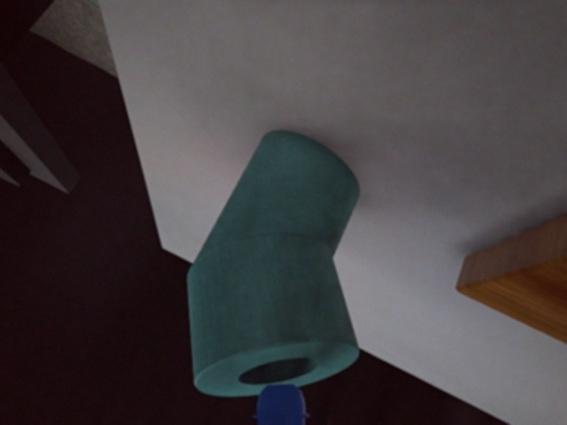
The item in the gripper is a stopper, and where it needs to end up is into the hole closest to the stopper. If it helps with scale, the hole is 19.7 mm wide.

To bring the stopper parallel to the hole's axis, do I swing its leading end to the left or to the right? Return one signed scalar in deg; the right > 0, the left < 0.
-10
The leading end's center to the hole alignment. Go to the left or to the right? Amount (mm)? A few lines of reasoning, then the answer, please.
Leading end at (280, 385), hole at (279, 372)
Gap along the axis ≈ 3.0 mm
Pushed straight in, it lands at (278, 372)
Its miss has a component of 0.9 px to the left
Scale that way ≈ 4.19 px/mm
Offset = 0.9 / 4.19 = 0.2 mm
=> right, 0.2 mm
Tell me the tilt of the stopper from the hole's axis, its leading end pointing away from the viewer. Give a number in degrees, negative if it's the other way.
-10
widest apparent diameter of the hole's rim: 83 px
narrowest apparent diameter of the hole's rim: 22 px
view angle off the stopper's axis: 87°
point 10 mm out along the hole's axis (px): (287, 416)
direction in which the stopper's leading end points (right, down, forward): [-0.02, -0.91, 0.42]
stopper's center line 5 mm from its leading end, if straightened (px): (284, 407)
